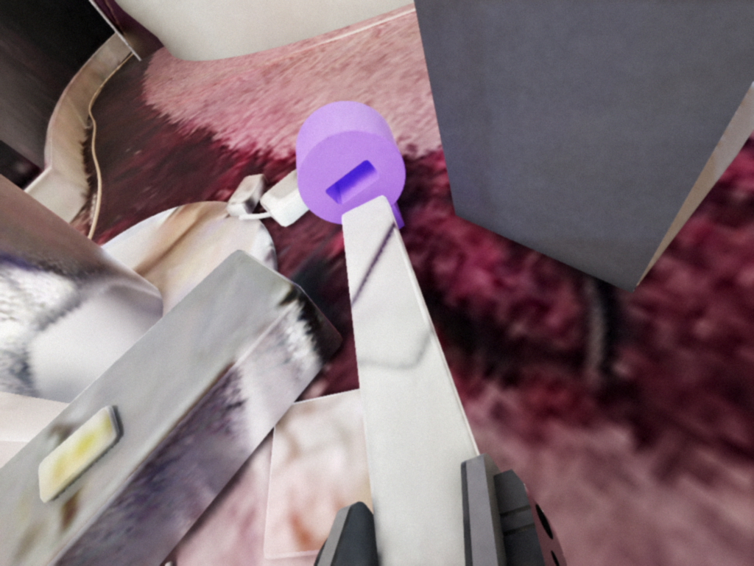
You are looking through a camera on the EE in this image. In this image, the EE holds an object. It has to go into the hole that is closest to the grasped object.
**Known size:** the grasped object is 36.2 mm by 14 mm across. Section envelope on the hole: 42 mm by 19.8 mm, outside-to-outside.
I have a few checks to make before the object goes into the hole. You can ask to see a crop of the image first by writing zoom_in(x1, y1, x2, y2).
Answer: zoom_in(150, 70, 480, 400)
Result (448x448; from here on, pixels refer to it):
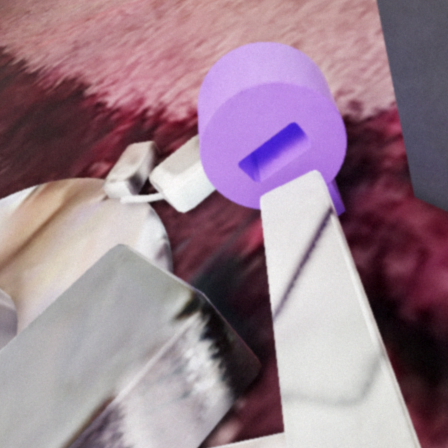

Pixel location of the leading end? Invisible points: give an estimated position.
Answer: x=292, y=191

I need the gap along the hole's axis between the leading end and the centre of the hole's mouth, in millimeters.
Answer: 25.4

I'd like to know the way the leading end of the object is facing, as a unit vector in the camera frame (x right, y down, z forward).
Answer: [-0.14, -0.64, 0.75]

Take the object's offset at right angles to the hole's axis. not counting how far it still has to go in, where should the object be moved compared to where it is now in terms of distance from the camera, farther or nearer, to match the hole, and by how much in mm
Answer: nearer, 7.7 mm

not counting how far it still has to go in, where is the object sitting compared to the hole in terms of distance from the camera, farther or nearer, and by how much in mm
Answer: farther, 7.7 mm

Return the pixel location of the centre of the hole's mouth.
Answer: x=275, y=154

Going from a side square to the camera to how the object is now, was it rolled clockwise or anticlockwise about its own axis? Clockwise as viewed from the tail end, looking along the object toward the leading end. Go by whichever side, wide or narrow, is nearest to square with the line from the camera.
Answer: anticlockwise

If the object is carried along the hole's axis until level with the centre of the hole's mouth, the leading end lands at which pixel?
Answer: x=286, y=163

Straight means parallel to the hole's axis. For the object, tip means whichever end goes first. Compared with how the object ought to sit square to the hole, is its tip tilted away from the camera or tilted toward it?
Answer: Away from the camera

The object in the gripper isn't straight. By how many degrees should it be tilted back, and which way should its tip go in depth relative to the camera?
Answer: 12°, tip toward the camera

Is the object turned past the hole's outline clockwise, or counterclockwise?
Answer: clockwise

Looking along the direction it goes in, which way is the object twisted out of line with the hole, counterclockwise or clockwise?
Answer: It's twisted 12° clockwise out of line.

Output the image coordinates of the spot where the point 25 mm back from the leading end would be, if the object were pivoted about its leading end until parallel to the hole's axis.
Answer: x=300, y=222

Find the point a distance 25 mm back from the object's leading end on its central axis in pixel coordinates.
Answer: x=298, y=214
